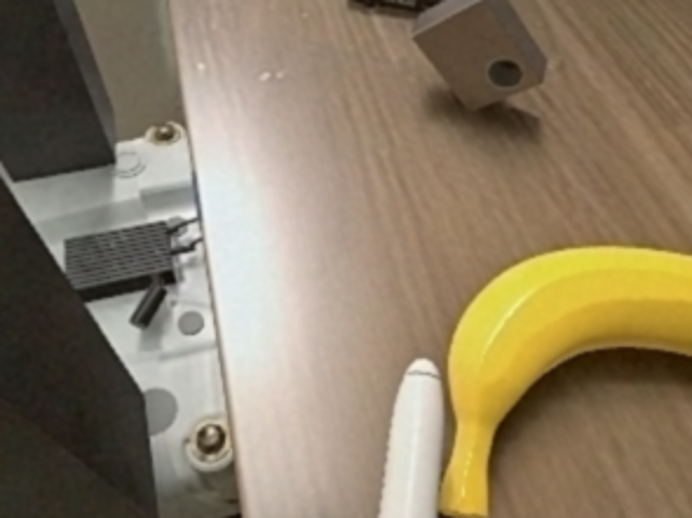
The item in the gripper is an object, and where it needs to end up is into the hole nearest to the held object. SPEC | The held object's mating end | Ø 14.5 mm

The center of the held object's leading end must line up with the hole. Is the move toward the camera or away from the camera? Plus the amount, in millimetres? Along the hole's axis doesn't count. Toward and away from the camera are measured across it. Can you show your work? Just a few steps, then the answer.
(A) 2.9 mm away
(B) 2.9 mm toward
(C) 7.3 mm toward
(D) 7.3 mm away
Leading end at [424, 358], hole at [505, 73]
Gap along the axis ≈ 151.1 mm
Pushed straight in, it lands at [507, 61]
Its miss has a component of 12.9 px toward the camera
Scale that way ≈ 1.76 px/mm
Offset = 12.9 / 1.76 = 7.3 mm
So: D
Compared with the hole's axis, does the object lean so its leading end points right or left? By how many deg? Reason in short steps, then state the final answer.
Leading end at [424, 358]
30 mm back along its center line: [414, 461]
If it were straight, that would be at [397, 455]
The difference has a component of 18.2 px right
At about 3.61 px/mm, that's 18.2 / 3.61 = 5.0 mm
Its back end leans asin(5.0 / 30) = 10° that way, so its leading end points left
So: Left, 10°
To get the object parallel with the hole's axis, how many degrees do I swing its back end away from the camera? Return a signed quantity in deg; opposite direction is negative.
-4
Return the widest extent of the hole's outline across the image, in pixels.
35 px
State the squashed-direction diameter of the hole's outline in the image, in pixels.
27 px
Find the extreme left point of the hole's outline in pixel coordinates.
[488, 70]
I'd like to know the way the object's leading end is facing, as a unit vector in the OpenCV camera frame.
[0.14, -0.82, 0.55]
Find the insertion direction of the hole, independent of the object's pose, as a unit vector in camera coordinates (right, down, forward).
[0.30, -0.75, 0.59]
